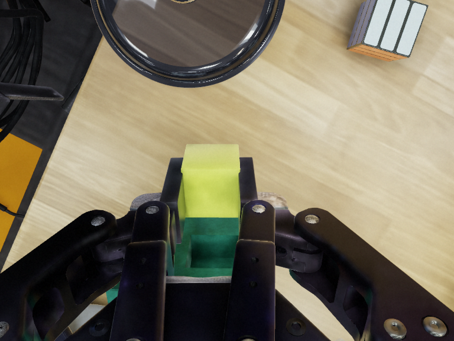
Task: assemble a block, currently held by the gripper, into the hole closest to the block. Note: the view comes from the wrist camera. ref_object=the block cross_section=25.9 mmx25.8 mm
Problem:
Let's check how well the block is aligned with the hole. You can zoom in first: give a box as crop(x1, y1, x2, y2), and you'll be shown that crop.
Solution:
crop(130, 100, 340, 310)
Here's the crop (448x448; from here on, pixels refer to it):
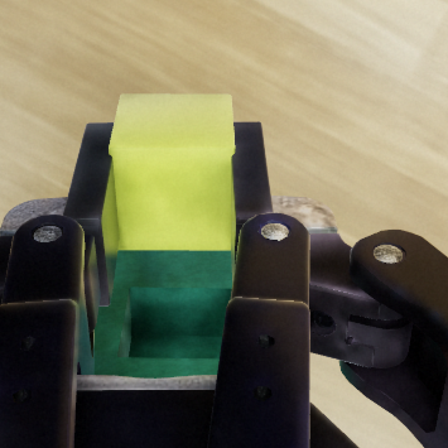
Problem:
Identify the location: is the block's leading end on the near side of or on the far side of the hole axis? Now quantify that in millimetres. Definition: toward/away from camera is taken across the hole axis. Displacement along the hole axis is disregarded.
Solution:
far side, 5.0 mm
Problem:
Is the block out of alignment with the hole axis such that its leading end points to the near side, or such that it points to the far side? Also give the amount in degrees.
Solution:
far side, 3.1°
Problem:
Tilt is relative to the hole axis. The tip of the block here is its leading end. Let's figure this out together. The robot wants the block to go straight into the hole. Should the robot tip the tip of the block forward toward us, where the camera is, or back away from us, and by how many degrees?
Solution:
Forward toward us, 3.1 degrees.
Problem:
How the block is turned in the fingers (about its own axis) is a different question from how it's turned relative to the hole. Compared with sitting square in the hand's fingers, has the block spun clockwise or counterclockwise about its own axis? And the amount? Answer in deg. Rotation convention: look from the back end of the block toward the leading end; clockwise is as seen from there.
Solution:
counterclockwise, 0.3°
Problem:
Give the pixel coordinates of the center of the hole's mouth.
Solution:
(178, 320)
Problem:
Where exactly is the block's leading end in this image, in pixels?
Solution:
(175, 218)
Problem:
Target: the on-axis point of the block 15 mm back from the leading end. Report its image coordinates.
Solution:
(174, 163)
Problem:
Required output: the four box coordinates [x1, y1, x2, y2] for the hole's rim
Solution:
[117, 286, 234, 359]
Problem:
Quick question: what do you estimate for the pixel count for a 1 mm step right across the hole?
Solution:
4.1
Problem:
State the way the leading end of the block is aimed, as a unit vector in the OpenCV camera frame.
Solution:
[0.00, 0.87, 0.49]
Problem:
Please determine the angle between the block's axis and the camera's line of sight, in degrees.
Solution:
55.6°
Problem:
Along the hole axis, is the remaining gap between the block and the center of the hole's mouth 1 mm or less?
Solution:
no
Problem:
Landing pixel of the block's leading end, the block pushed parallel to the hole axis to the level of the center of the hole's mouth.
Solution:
(177, 308)
